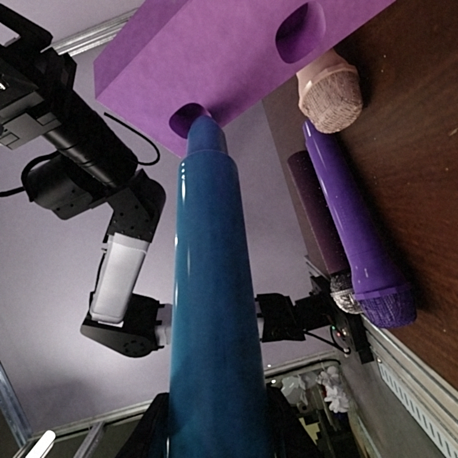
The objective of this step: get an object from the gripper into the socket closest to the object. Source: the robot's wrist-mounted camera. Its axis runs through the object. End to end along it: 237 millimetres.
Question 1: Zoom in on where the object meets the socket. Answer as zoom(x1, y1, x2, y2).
zoom(130, 50, 300, 220)
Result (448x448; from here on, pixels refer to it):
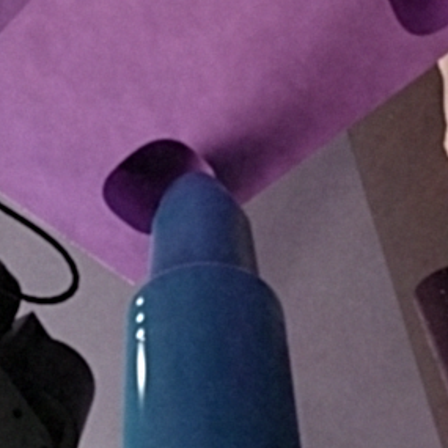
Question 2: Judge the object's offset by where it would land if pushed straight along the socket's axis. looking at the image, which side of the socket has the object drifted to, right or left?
right
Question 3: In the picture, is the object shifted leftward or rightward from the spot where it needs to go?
It's shifted rightward.
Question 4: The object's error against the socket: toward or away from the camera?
Away
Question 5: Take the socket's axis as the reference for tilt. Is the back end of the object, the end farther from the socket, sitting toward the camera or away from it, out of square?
Toward the camera
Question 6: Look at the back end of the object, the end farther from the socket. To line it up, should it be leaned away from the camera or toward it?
Away
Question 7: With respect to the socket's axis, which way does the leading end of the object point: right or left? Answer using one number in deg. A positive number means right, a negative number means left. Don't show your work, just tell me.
10
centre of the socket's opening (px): (160, 190)
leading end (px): (201, 202)
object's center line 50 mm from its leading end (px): (209, 374)
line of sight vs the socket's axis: 41 degrees
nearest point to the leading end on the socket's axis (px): (164, 202)
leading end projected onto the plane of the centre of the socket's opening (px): (197, 190)
